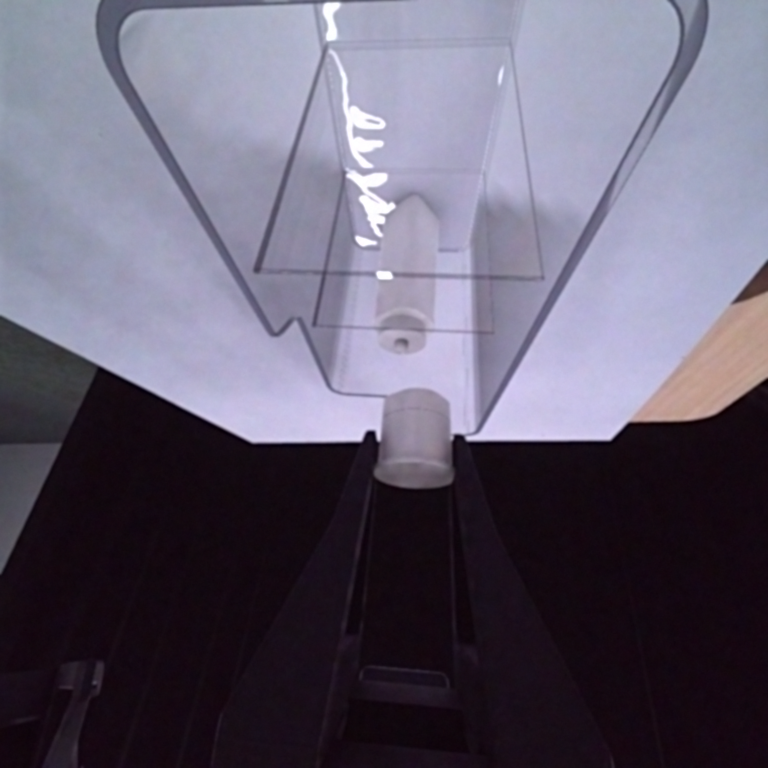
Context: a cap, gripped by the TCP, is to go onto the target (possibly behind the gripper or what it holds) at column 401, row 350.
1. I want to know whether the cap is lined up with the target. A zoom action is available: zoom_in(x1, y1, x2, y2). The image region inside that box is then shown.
zoom_in(350, 300, 540, 490)
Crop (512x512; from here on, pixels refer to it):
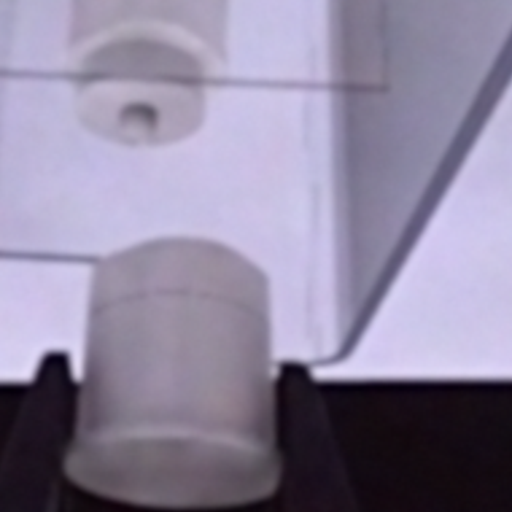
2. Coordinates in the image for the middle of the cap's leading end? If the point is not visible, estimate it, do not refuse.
x=179, y=283
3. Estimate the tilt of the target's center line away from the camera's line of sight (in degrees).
59°
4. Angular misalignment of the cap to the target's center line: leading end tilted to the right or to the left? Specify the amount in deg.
Left, 1°
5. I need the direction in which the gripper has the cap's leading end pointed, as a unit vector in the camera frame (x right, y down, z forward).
[0.07, -0.85, 0.53]
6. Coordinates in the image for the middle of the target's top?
x=137, y=136
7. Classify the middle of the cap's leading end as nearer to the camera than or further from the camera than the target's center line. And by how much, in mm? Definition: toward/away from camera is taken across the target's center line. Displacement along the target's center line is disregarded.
Further, 1.6 mm
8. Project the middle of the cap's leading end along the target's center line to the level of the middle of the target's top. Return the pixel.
x=185, y=144
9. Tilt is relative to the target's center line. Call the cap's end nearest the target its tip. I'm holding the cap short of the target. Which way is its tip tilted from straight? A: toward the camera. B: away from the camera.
B
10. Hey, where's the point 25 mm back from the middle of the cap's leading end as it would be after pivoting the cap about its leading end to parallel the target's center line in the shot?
x=170, y=471
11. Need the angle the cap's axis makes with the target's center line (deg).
6°
